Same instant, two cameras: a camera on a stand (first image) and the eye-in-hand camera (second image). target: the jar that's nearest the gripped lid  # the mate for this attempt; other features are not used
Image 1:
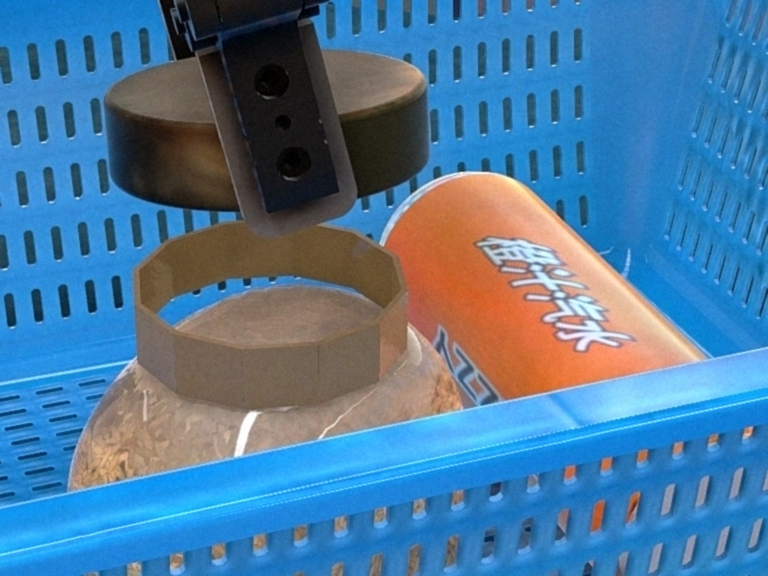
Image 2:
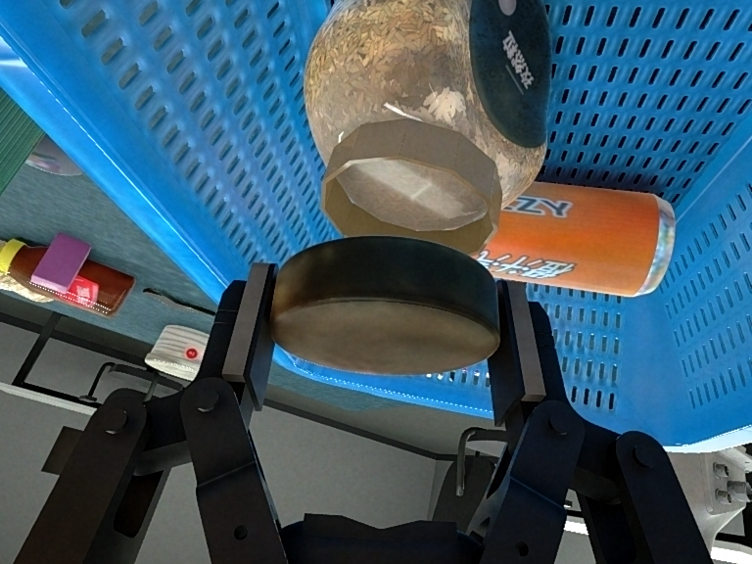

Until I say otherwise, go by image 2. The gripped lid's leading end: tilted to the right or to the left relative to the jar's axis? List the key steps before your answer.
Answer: Leading end at (385, 291)
10 mm back along its center line: (384, 321)
If it were straight, that would be at (378, 321)
The difference has a component of 5.6 px to the right
At about 3.39 px/mm, that's 5.6 / 3.39 = 1.7 mm
Its rear end leans asin(1.7 / 10) = 10° that way, so its leading end points to the left
Final answer: Left
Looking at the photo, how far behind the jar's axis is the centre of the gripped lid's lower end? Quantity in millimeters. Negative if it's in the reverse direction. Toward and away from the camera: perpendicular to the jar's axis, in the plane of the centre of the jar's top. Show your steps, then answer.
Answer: Image 2: leading end at (385, 291), jar at (405, 218)
Image 1: leading end at (270, 166), jar at (269, 280)
Let g be the gap along the axis, d the offset away from image 2's camera, and s the offset to the right in image 2
s ≈ -0.6 mm
In image 2 it looks 22.7 mm out along the axis: 0.83 g + 0.56 d = 22.7
In image 1 it looks 0.8 mm across the axis (right is positive): 0.99 d - 0.13 s = 0.8
Solving: g = 26.9 mm, d = 0.7 mm
Final answer: 0.7
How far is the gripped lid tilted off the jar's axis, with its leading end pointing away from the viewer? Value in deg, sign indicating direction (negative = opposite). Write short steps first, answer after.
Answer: Leading end at (385, 291)
10 mm back along its center line: (384, 321)
If it were straight, that would be at (378, 321)
The difference has a component of 0.2 px toward the viewer
At about 1.21 px/mm, that's 0.2 / 1.21 = 0.2 mm
Its rear end leans asin(0.2 / 10) = 1° that way, so its leading end points away from the viewer
Final answer: 1
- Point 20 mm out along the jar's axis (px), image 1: (267, 194)
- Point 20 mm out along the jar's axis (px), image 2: (392, 271)
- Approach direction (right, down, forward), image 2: [0.22, -0.88, 0.43]
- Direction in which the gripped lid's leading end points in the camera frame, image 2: [0.06, -0.89, 0.44]
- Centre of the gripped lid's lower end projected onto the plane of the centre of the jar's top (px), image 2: (403, 219)
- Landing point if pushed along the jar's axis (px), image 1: (272, 281)
